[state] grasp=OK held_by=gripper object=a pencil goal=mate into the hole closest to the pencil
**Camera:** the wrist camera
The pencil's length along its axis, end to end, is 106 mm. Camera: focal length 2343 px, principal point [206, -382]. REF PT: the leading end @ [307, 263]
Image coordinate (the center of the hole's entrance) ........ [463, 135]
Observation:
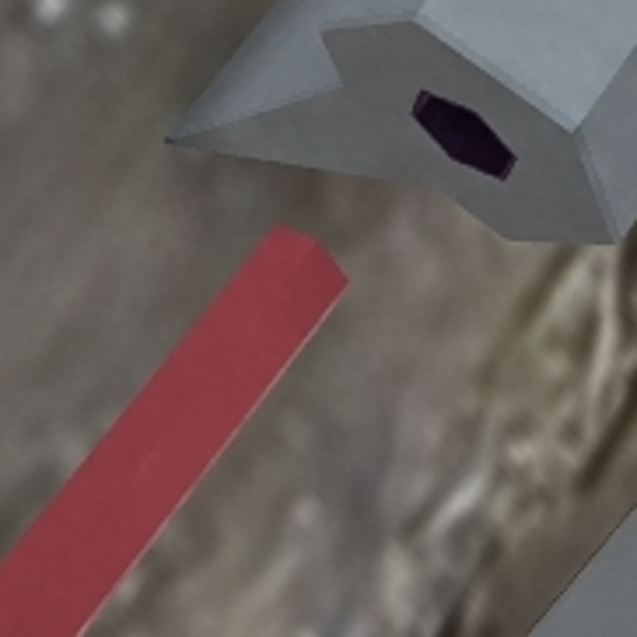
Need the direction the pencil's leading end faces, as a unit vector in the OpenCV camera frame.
[0.59, -0.55, 0.59]

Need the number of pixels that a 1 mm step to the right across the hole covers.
17.4

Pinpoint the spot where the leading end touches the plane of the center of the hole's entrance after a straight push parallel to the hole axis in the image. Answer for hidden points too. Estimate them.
[418, 115]

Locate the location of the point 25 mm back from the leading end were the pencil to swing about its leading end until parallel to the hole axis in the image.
[31, 632]

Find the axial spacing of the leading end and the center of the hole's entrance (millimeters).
11 mm

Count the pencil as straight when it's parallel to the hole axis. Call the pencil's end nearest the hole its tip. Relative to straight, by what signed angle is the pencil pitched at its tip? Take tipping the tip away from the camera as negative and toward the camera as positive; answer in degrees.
-8°

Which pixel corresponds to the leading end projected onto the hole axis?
[352, 287]

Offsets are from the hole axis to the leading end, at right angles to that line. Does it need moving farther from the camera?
No.
